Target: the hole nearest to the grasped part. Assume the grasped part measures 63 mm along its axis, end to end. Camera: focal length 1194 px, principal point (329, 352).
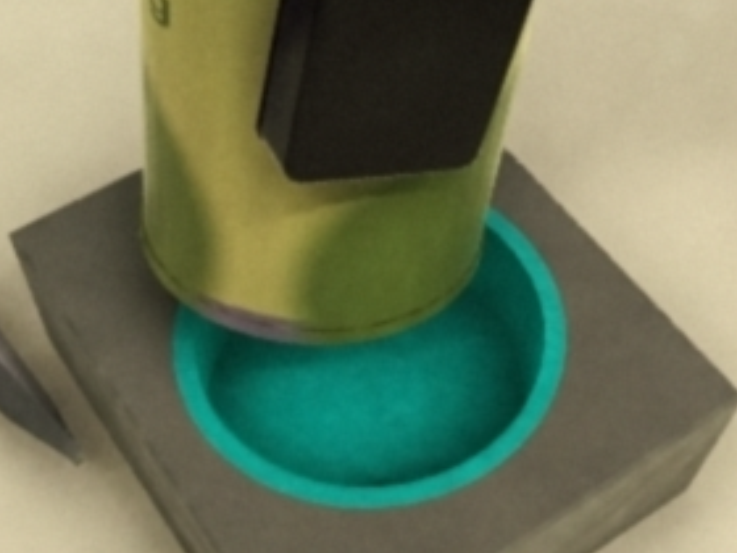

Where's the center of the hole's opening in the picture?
(368, 326)
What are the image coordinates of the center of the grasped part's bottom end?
(313, 222)
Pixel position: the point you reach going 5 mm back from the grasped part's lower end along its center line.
(316, 191)
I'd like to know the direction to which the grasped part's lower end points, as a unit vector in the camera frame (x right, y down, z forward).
[-0.08, 0.68, 0.73]
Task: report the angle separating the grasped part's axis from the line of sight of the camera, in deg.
49°
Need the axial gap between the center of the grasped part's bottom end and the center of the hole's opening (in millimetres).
5 mm
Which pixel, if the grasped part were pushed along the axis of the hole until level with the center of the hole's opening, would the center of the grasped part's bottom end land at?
(314, 247)
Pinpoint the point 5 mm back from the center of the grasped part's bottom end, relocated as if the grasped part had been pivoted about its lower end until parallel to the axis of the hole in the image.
(313, 197)
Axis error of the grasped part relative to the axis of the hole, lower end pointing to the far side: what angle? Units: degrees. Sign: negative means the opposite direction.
-13
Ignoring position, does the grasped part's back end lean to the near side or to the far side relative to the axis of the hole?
far side
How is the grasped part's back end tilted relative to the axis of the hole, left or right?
right
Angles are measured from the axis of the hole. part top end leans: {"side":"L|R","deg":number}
{"side":"R","deg":5}
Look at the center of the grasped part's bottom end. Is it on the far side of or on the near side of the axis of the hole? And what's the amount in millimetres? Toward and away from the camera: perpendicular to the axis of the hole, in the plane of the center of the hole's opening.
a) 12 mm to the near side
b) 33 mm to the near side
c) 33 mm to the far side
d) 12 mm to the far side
d
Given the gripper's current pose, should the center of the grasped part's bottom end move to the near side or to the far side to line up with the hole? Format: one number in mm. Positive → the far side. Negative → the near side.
-12
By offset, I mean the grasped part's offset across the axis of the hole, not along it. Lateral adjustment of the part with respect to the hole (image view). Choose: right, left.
Right
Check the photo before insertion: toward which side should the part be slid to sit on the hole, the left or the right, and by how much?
The right, 7 mm
